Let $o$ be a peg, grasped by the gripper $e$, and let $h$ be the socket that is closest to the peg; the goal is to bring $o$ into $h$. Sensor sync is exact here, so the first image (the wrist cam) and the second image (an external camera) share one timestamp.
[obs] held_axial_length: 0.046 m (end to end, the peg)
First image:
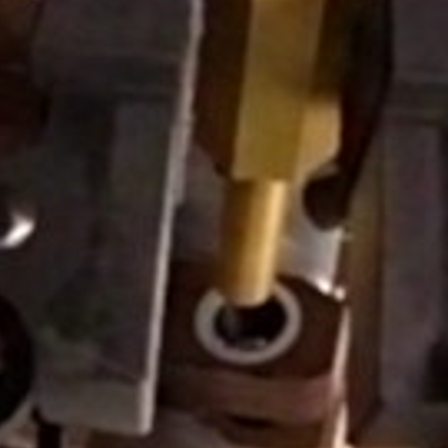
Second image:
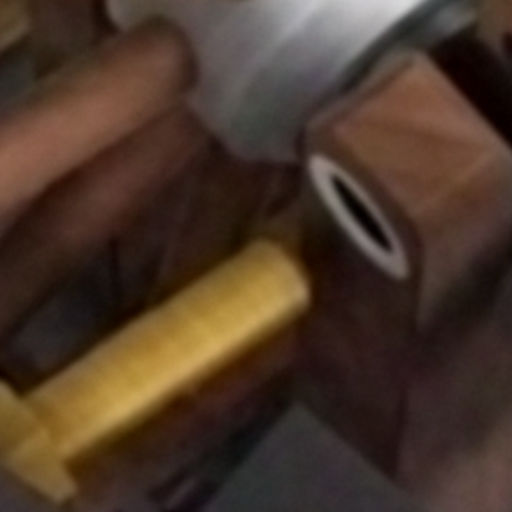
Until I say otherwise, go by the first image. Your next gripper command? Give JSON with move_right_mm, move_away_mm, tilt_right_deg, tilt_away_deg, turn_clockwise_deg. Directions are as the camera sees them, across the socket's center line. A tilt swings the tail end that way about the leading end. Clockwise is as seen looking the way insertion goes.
{"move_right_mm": 0.0, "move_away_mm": 0.0, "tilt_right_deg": -9, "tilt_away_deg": 2, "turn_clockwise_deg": 0}

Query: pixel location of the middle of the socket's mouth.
[248, 319]

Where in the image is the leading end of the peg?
[242, 286]

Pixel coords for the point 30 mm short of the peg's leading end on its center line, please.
[279, 26]

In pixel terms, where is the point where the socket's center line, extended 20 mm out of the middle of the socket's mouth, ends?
[224, 171]

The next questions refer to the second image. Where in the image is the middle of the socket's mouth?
[359, 216]

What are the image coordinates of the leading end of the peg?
[293, 267]

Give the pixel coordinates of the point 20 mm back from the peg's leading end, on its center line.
[27, 447]

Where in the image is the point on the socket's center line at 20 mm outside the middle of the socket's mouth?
[98, 417]

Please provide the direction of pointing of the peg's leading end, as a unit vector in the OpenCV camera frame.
[0.81, -0.51, 0.30]

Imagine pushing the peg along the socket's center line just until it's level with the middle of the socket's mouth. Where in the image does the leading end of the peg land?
[360, 216]

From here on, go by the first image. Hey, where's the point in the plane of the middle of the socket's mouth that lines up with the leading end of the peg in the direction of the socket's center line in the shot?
[247, 319]

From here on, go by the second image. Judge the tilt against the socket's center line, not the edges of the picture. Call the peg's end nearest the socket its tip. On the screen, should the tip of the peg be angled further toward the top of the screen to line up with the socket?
Yes

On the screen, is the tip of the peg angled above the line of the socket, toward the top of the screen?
No
